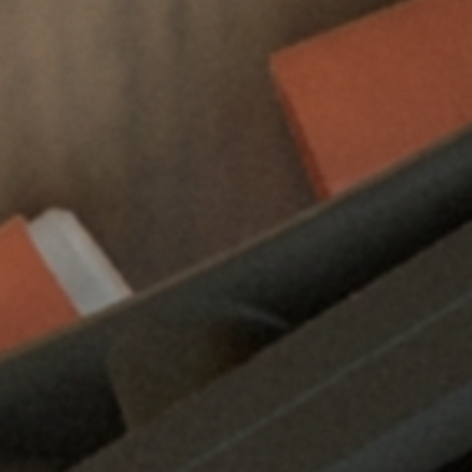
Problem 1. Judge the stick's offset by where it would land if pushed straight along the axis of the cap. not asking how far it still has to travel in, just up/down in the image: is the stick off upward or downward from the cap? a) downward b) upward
a
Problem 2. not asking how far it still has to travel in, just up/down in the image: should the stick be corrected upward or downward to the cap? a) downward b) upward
b
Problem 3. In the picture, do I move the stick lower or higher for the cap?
Move it higher in the picture.
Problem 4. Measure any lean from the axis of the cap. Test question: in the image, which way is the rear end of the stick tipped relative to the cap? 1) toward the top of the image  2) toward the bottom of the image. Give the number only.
2
